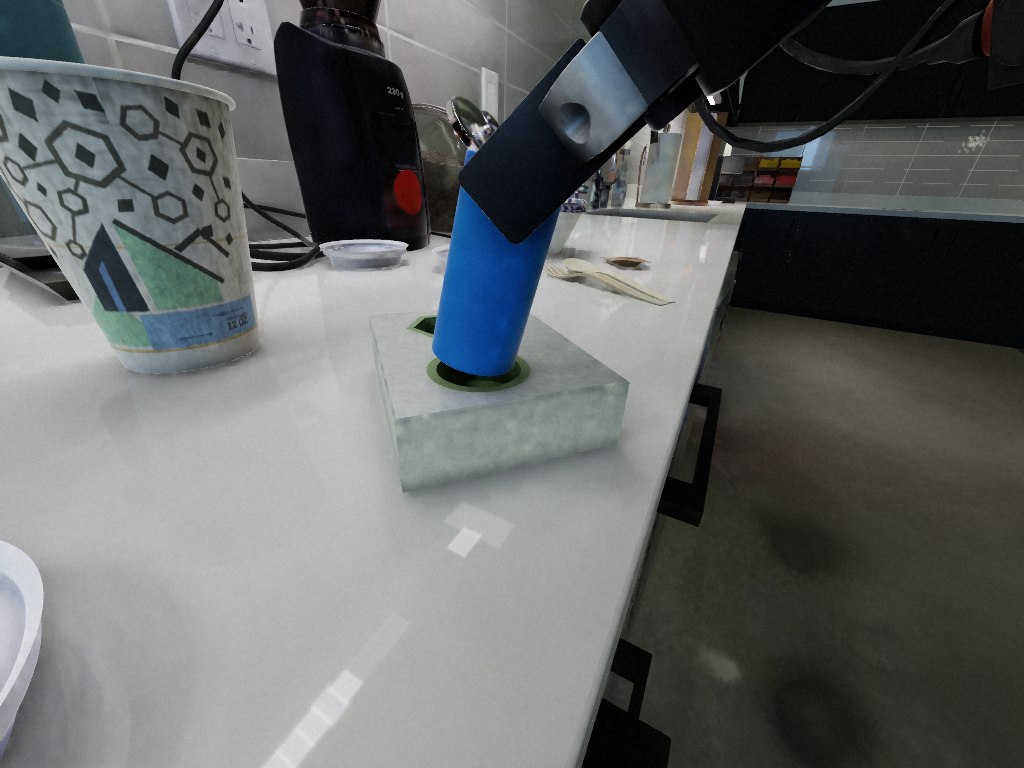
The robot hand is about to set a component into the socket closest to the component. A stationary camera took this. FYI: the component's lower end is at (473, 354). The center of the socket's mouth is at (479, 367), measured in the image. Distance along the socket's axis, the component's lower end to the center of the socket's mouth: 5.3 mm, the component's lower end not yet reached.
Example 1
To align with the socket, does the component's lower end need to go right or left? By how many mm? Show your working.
Bottom at (473, 354), socket at (479, 367)
Gap along the axis ≈ 5.3 mm
Pushed straight in, it lands at (473, 368)
Its miss has a component of 5.3 px left
Scale that way ≈ 2.81 px/mm
Offset = 5.3 / 2.81 = 1.9 mm
Answer: right, 1.9 mm

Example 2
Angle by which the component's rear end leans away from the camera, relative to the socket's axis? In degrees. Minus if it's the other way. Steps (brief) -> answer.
If it were straight, the component would be seen about 67° from end-on
It's seen about 64° from end-on
Its rear end leans 67 - 64 = 3° towards the camera, so its bottom points away from the camera
Answer: -3

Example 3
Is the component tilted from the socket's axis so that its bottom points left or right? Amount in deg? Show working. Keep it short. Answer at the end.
Bottom at (473, 354)
30 mm back along its center line: (494, 271)
If it were straight, that would be at (472, 266)
The difference has a component of 21.3 px right
At about 3.18 px/mm, that's 21.3 / 3.18 = 6.7 mm
Its rear end leans asin(6.7 / 30) = 13° that way, so its bottom points left
Answer: left, 13 degrees

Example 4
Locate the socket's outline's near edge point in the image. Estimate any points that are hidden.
(479, 387)

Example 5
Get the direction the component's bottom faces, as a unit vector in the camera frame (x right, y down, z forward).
[-0.26, 0.84, 0.48]

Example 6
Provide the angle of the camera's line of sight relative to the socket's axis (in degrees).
65 degrees

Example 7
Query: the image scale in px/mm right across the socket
2.8

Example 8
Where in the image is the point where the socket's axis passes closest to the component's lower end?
(478, 354)

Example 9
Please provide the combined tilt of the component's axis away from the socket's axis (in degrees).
13 degrees
